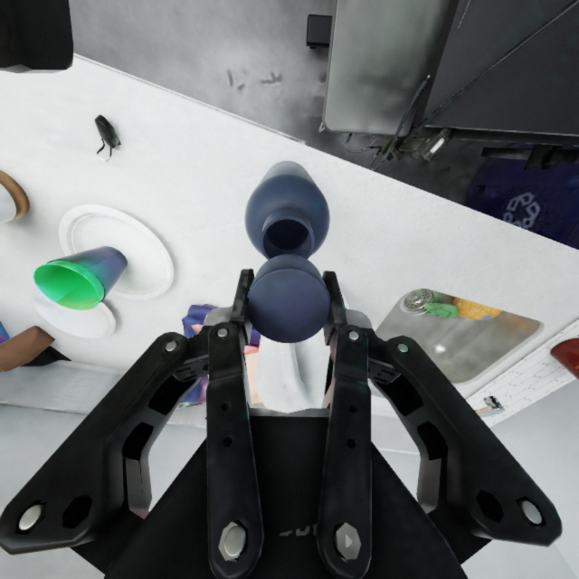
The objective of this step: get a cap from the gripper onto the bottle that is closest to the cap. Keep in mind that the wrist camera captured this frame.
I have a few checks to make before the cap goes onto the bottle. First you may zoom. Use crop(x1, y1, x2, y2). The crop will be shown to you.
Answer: crop(190, 150, 370, 330)
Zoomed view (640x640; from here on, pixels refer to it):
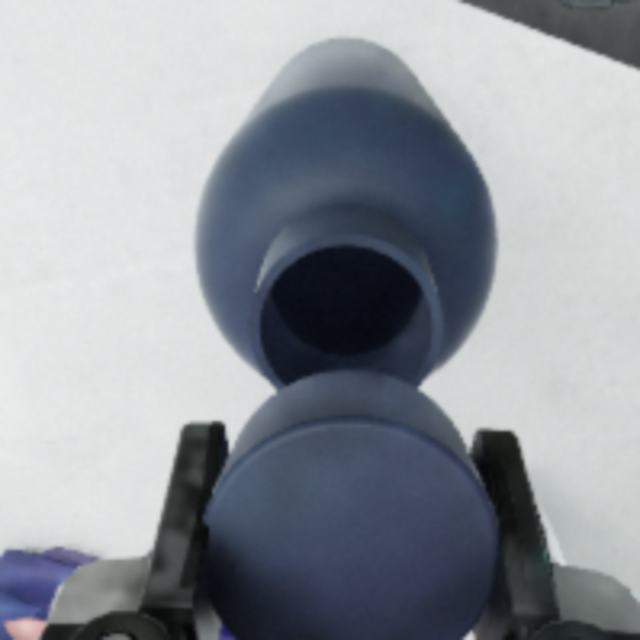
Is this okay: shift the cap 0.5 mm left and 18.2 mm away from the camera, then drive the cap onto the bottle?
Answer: Not yet. That move goes the wrong way. Swing the cap's back end 12° away from the camera, pivoting on its leading end. Shift the cap 0.5 mm left and 18.2 mm towards the camera. Then guide it straight on.
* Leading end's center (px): (349, 488)
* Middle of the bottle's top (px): (346, 332)
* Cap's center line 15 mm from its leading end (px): (349, 524)
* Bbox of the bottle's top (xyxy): [248, 232, 444, 419]
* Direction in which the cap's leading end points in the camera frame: [-0.01, -0.38, 0.92]
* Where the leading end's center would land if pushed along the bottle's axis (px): (349, 418)
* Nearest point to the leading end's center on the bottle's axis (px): (346, 394)
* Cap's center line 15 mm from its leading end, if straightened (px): (350, 542)
